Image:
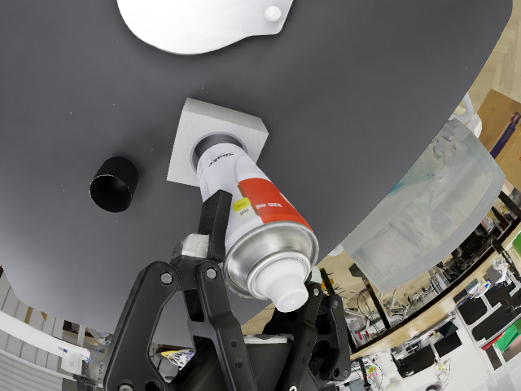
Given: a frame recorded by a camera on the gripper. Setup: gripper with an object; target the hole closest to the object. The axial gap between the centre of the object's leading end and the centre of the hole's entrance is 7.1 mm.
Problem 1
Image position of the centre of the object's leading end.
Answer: (223, 167)

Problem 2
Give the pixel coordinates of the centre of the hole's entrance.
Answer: (219, 158)

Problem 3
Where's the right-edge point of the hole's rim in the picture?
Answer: (245, 156)

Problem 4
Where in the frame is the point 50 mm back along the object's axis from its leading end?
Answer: (233, 188)

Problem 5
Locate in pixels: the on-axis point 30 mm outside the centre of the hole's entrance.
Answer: (220, 174)

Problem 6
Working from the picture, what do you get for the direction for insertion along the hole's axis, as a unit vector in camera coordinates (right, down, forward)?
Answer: [-0.18, -0.61, 0.77]

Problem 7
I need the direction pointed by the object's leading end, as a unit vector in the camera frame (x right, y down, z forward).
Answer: [-0.31, -0.44, 0.84]

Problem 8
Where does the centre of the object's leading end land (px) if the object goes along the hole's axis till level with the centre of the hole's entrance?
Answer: (223, 164)

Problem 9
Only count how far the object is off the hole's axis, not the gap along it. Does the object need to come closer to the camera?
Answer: Yes.

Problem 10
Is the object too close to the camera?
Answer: No.

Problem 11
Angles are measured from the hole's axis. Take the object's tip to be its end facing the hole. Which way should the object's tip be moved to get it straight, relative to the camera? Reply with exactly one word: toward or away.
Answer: toward
